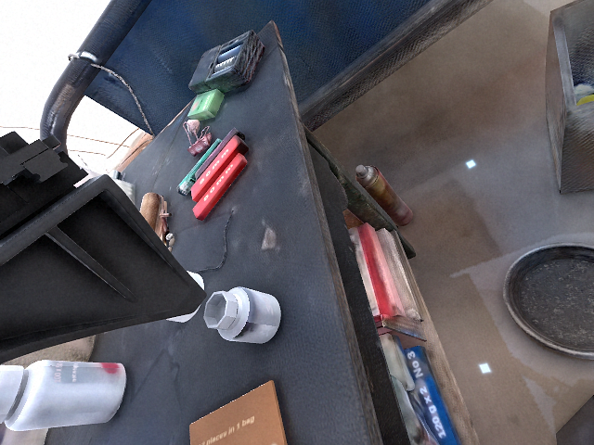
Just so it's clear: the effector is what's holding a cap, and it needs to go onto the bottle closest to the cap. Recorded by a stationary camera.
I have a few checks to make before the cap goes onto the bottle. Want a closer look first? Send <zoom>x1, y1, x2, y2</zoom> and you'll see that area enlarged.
<zoom>160, 250, 260, 350</zoom>
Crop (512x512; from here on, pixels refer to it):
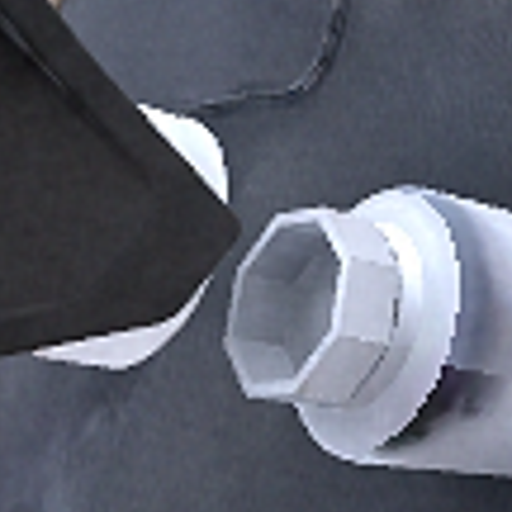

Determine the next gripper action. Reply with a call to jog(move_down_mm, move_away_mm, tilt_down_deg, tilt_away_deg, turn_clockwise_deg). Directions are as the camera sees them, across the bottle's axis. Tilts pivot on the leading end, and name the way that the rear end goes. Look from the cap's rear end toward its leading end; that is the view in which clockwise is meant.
jog(3.3, -7.2, 1, 0, 0)

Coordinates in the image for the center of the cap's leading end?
(159,242)

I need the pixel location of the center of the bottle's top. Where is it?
(285,300)

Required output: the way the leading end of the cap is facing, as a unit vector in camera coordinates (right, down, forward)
[0.61, 0.38, 0.69]

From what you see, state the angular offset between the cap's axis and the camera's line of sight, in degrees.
59 degrees

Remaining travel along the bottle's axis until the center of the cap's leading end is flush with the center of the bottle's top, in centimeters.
1.3 cm

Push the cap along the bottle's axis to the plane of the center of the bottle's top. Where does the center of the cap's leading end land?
(257,263)
